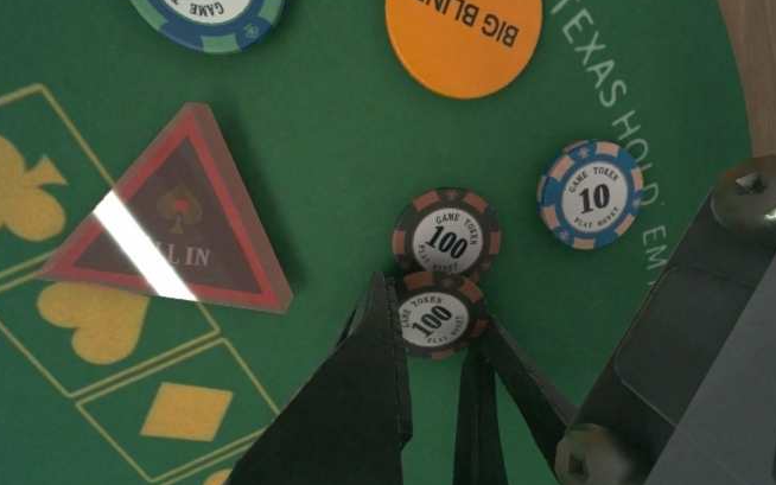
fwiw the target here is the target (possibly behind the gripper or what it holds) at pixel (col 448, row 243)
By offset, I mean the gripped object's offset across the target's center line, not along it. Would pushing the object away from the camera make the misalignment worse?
Yes

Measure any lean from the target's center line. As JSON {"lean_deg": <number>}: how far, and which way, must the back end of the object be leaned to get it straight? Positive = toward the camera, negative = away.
{"lean_deg": 11}

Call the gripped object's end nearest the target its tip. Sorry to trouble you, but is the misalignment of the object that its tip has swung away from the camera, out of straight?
No

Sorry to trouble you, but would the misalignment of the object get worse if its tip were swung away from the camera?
No

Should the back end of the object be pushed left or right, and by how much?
Right, 9°

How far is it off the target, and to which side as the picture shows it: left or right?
14.4 mm to the left

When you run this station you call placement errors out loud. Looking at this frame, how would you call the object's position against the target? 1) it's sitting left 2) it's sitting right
1
